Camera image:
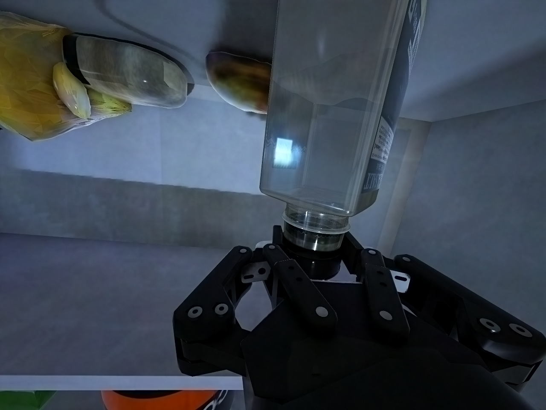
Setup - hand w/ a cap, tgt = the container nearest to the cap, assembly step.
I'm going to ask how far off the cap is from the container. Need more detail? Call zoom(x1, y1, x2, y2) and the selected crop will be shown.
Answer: zoom(260, 180, 370, 290)
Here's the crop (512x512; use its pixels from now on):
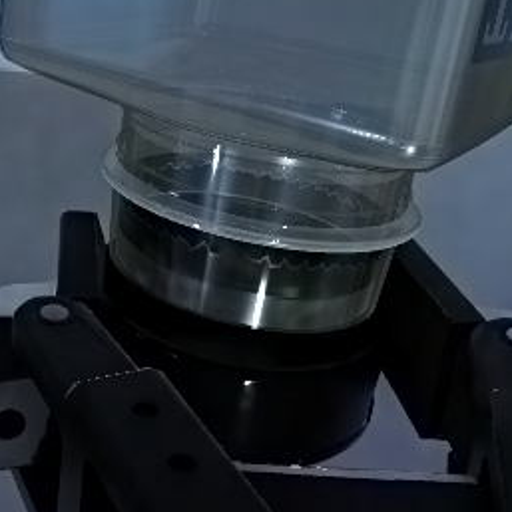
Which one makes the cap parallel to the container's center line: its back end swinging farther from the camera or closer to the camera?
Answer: Closer
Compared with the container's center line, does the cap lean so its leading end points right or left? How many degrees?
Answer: Left, 1.2°
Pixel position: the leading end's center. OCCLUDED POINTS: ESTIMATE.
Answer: (236, 283)
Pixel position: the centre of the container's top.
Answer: (239, 266)
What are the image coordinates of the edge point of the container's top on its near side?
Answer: (227, 324)
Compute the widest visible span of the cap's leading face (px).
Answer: 308 px
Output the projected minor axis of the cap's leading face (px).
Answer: 142 px
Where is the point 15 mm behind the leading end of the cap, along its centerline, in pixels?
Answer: (225, 353)
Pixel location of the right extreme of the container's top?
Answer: (378, 297)
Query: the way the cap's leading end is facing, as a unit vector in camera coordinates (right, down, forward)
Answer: [0.08, -0.95, -0.31]
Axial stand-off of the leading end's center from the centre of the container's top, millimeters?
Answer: 3.6 mm
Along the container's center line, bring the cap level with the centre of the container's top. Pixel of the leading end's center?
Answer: (240, 266)
